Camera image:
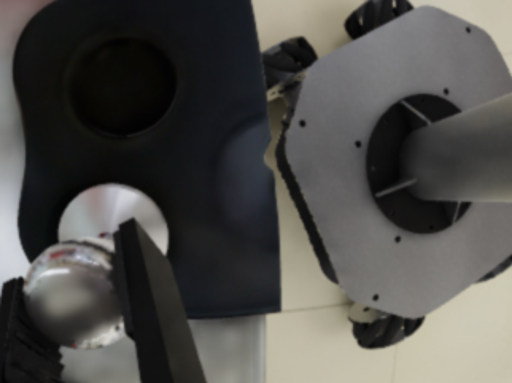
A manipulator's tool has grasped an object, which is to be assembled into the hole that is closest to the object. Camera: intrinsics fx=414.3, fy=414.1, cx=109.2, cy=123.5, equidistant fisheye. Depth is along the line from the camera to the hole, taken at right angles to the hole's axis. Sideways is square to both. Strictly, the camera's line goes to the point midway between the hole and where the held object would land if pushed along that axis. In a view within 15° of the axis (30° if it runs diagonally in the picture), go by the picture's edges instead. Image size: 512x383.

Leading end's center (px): [113, 236]
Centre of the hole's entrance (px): [101, 242]
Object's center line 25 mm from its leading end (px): [105, 252]
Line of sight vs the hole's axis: 19°
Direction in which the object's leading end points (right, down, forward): [0.17, -0.04, 0.98]

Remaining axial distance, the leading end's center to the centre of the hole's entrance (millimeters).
Unclear from this far: probably 4 to 29 mm. A closer look would settle it.
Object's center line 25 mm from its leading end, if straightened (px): [99, 242]
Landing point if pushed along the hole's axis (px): [117, 235]

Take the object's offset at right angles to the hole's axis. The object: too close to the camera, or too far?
Too close
